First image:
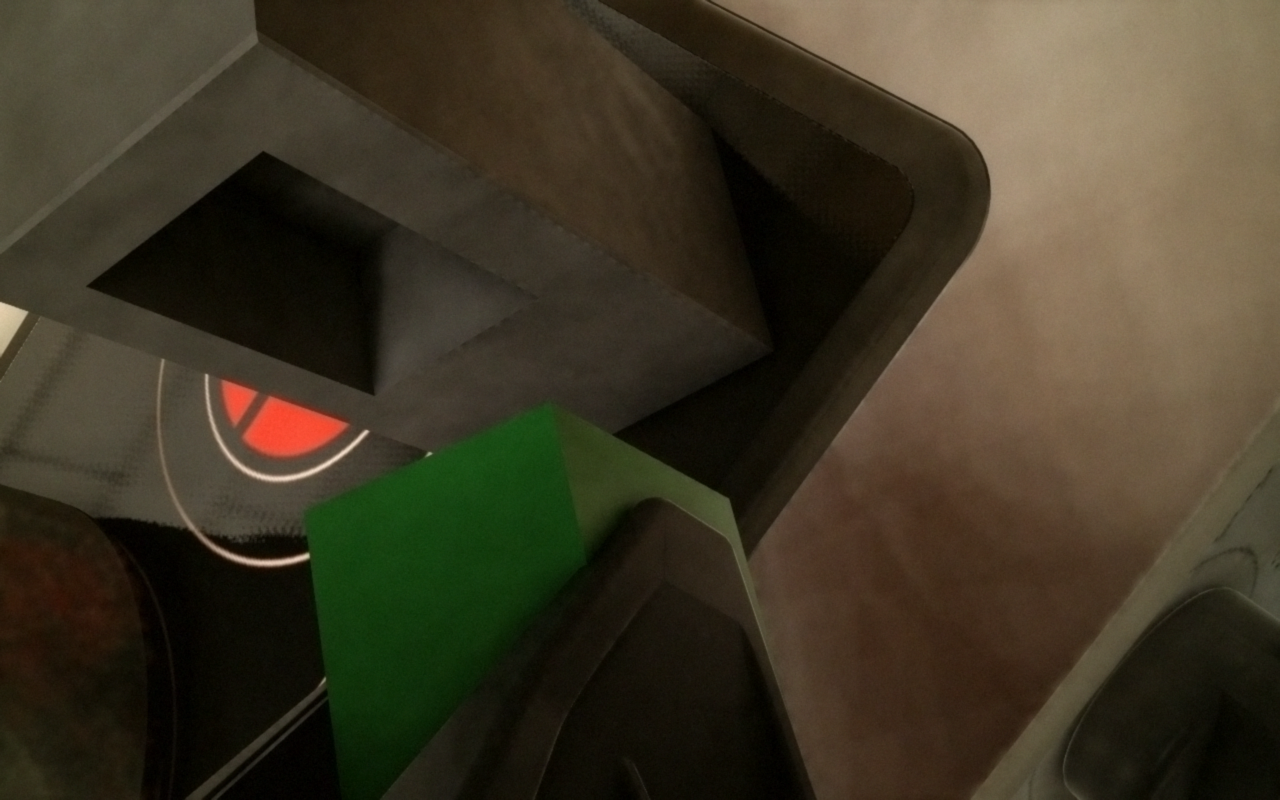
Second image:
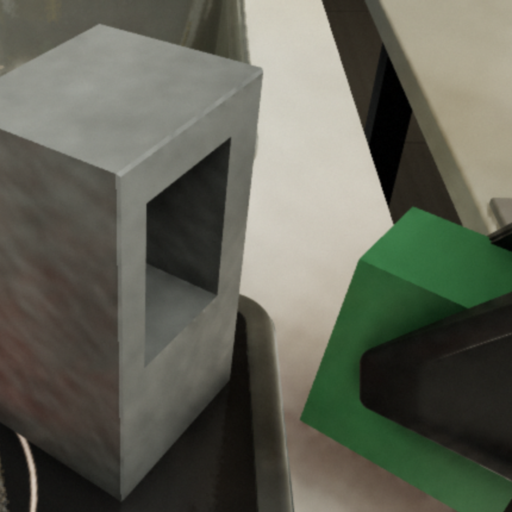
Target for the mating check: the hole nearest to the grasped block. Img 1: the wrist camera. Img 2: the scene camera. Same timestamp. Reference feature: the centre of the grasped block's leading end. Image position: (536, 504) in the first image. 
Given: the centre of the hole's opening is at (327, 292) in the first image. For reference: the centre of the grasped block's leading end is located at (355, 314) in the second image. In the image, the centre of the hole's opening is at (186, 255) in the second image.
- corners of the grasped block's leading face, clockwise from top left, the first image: (303, 511), (550, 401), (729, 498), (526, 577)
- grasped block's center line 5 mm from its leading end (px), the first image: (546, 551)
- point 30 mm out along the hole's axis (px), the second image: (331, 318)
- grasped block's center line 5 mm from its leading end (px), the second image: (379, 326)
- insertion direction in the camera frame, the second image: [-0.77, -0.37, 0.53]
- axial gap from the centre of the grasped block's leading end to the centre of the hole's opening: 29.4 mm
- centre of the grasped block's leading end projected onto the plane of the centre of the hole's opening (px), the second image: (223, 259)
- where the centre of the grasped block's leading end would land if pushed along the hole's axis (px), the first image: (495, 262)

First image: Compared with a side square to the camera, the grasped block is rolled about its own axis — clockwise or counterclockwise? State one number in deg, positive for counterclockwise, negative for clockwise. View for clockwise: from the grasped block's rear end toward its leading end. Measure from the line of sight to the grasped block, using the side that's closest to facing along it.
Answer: 27

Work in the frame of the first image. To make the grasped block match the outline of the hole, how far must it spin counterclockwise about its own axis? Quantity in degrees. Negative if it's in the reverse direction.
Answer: 8

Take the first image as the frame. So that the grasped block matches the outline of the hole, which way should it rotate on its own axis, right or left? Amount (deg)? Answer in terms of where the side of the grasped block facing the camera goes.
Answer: left, 8°

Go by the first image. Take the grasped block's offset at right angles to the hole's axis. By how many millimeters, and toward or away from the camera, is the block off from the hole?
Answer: 2.0 mm toward the camera.

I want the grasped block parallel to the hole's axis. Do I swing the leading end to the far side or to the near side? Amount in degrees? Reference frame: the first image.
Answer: far side, 3°

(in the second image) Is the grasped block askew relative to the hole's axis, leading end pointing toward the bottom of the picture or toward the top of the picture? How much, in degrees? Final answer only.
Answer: up, 3°
